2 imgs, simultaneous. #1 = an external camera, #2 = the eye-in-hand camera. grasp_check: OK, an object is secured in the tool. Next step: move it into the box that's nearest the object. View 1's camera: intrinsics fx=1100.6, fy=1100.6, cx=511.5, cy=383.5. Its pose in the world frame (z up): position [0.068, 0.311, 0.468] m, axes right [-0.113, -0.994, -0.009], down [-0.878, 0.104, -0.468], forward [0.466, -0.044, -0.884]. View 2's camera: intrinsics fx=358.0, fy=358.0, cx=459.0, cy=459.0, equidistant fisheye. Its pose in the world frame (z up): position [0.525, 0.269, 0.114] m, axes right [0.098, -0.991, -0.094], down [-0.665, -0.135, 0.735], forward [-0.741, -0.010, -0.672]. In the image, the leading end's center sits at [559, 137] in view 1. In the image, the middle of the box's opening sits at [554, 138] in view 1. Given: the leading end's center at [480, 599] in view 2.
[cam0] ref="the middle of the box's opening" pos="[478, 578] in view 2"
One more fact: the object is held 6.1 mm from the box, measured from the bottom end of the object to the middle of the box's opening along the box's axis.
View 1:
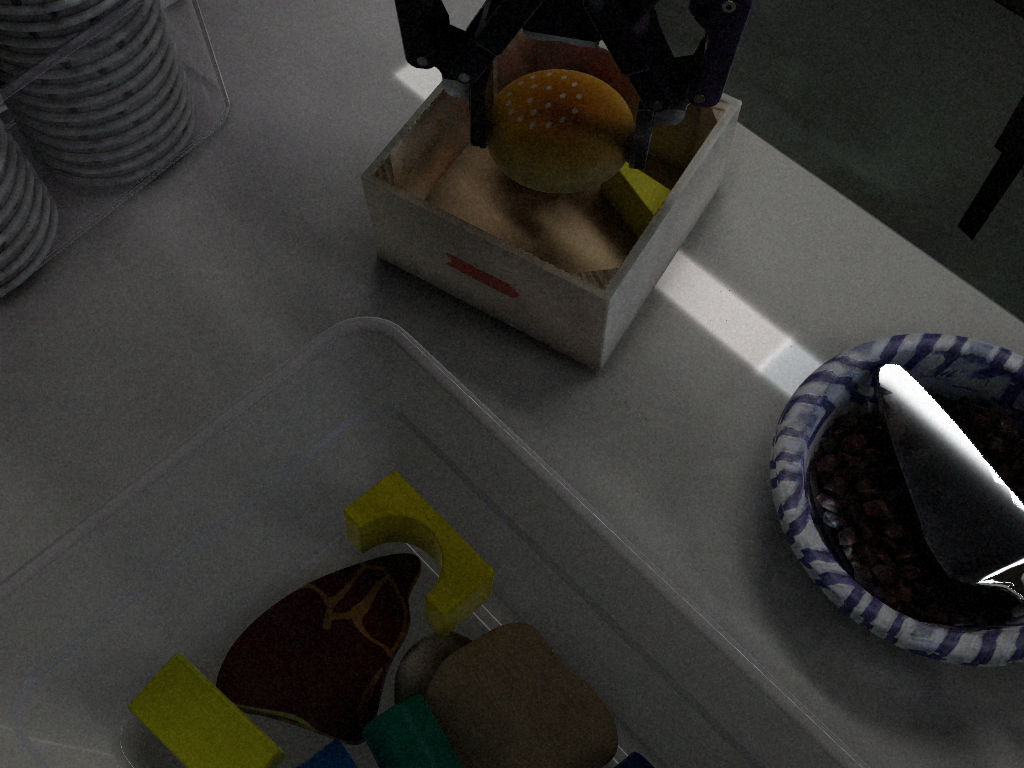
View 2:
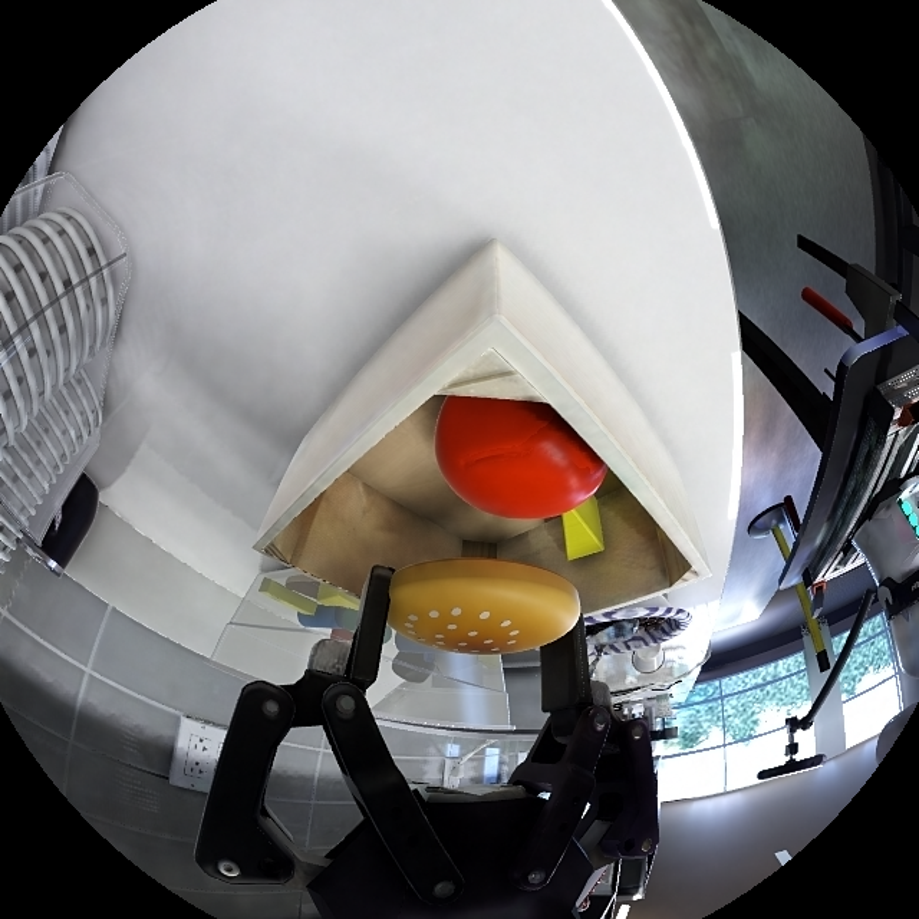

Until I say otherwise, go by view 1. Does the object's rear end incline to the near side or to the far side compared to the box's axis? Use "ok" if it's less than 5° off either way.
ok
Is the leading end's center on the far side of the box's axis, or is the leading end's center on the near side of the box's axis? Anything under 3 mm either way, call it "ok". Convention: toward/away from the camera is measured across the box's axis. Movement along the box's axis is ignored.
Near side
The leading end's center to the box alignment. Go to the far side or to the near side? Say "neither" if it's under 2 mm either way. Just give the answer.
Far side
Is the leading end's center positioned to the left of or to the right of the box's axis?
Right
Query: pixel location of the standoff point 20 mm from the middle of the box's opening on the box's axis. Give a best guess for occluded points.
[555, 109]
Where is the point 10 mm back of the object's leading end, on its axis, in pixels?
[559, 122]
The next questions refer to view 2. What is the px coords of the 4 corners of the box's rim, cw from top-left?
[261, 549], [491, 346], [700, 576], [474, 638]
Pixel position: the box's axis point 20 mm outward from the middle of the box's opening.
[474, 632]
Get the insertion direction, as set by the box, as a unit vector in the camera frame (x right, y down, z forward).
[0.09, -0.73, 0.67]
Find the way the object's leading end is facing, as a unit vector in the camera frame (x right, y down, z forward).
[0.08, -0.72, 0.69]
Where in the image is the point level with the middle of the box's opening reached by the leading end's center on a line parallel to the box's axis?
[481, 583]
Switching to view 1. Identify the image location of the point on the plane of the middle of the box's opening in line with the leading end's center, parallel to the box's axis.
[558, 146]
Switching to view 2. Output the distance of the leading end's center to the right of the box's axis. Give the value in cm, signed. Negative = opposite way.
0.10
